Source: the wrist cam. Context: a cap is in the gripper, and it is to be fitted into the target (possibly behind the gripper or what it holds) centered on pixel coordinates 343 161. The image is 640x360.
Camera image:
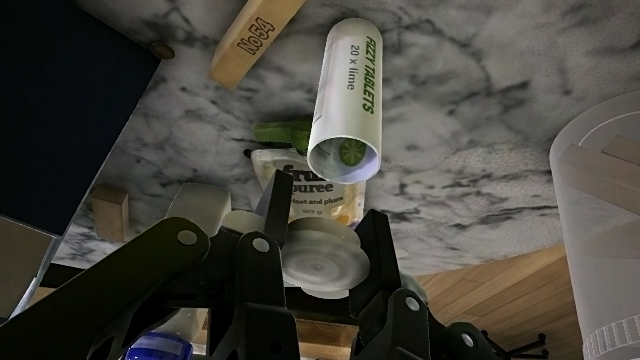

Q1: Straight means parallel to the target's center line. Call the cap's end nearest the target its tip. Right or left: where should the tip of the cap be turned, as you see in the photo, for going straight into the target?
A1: left
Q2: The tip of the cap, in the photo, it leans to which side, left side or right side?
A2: right
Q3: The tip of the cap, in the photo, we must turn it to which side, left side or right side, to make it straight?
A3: left
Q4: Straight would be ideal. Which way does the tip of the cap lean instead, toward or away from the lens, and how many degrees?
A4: Away from the lens, 4°
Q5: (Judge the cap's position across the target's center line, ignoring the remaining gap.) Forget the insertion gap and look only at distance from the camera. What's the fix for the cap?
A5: Move it toward the camera.
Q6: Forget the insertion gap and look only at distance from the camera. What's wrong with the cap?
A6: Too far from the camera.
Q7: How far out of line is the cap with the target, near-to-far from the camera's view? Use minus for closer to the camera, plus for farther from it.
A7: +2.0 mm
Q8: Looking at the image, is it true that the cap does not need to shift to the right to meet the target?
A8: No
